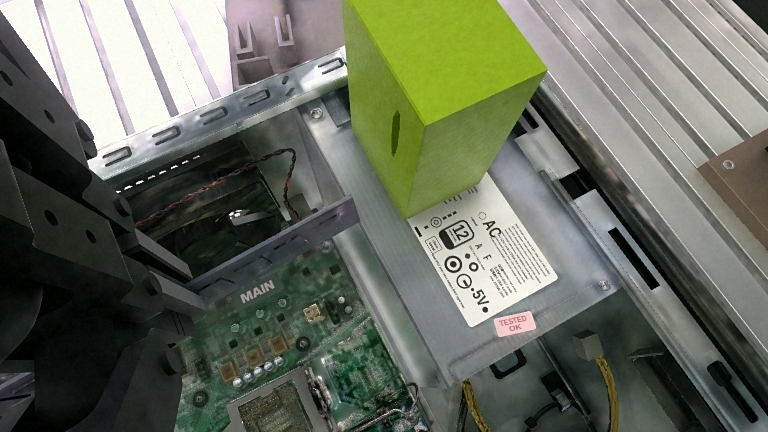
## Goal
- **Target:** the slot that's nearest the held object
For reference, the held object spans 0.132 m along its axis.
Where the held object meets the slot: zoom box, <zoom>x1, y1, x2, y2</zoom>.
<zoom>120, 30, 450, 360</zoom>
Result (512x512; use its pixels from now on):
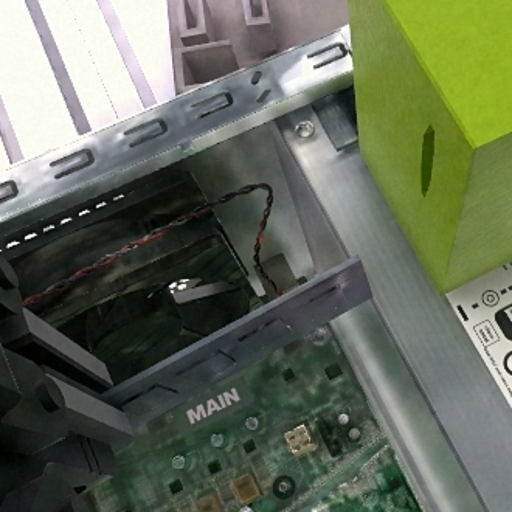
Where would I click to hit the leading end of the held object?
(366, 277)
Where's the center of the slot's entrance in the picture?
(426, 163)
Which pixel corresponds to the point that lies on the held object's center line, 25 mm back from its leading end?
(262, 334)
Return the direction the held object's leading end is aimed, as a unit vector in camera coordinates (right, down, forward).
[0.87, -0.48, 0.10]
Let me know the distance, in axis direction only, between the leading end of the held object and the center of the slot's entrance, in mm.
20.6
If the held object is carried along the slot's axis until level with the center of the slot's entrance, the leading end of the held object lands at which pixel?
(450, 237)
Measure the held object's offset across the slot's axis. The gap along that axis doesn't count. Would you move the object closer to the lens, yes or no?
Yes
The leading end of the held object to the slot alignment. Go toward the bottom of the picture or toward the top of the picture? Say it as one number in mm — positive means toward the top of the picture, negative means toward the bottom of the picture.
+16.2
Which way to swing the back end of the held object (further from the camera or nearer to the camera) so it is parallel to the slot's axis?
Nearer
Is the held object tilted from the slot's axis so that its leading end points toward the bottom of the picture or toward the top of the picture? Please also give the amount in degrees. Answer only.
3 deg up
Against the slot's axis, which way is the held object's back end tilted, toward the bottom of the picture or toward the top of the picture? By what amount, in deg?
3 deg down
